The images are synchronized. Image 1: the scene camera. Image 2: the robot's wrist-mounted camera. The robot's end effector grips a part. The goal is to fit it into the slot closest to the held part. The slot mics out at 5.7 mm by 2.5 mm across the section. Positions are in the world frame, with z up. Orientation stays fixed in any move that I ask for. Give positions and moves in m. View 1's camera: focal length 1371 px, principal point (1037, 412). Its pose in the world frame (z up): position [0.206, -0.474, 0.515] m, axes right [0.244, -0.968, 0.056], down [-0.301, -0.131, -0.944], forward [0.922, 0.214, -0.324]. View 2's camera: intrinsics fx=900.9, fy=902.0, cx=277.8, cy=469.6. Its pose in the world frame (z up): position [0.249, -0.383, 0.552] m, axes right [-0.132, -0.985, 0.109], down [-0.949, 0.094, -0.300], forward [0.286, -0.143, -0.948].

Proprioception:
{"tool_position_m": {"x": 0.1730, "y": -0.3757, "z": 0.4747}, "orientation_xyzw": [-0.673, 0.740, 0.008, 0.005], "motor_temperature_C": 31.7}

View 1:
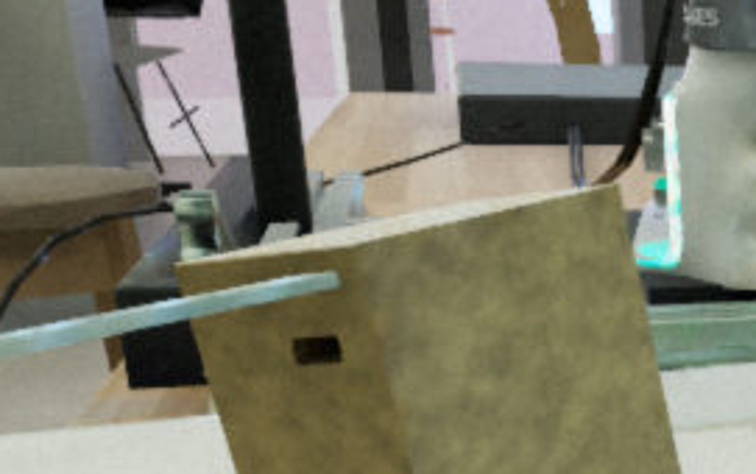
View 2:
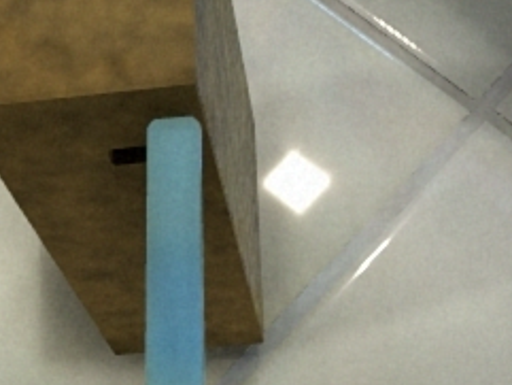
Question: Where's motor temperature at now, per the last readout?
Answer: 31.7 C
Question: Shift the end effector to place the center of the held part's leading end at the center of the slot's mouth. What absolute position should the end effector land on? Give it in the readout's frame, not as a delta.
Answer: {"x": 0.1752, "y": -0.3724, "z": 0.4674}
